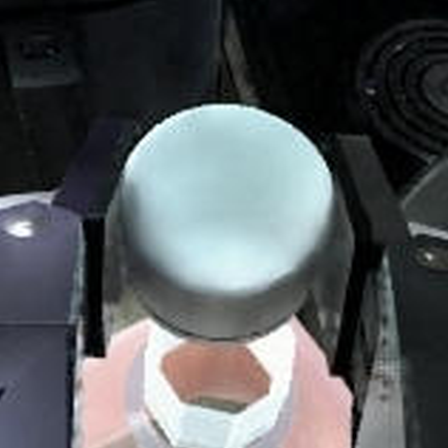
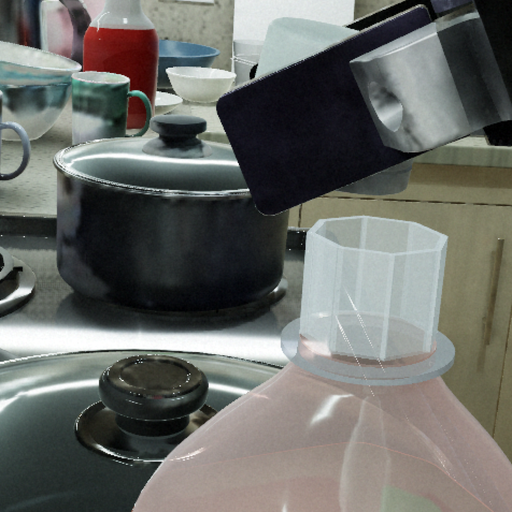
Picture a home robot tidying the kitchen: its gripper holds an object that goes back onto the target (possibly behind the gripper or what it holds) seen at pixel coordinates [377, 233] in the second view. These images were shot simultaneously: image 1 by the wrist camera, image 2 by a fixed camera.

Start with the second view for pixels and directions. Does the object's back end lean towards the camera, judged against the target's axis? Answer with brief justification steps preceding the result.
If it were straight, the object would be seen about 78° from end-on
It's seen about 76° from end-on
Its back end leans 78 - 76 = 2° towards the camera, so its bottom points away from the camera
So: yes

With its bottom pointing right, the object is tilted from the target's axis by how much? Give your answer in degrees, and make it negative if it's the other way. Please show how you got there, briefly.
Bottom at [321, 166]
10 mm back along its center line: [336, 113]
If it were straight, that would be at [326, 111]
The difference has a component of 9.7 px right
At about 5.64 px/mm, that's 9.7 / 5.64 = 1.7 mm
Its back end leans asin(1.7 / 10) = 10° that way, so its bottom points left
So: -10

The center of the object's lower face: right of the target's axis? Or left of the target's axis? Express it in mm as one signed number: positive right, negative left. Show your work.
Bottom at [321, 166], target at [377, 233]
Gap along the axis ≈ 11.9 mm
Pushed straight on, it lands at [316, 229]
Its miss has a component of 61.3 px left
Scale that way ≈ 5.43 px/mm
Offset = 61.3 / 5.43 = 11.3 mm
So: -11.3
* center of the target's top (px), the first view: [222, 346]
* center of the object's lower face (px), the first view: [220, 254]
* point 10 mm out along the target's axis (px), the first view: [227, 321]
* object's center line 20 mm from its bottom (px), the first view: [227, 204]
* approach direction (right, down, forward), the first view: [-0.06, 0.57, 0.82]
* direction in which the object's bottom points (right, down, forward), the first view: [-0.02, 0.42, 0.91]
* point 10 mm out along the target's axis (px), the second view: [383, 180]
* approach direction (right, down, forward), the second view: [-0.09, 0.95, 0.31]
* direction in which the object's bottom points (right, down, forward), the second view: [-0.25, 0.90, 0.34]
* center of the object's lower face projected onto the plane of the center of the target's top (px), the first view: [215, 287]
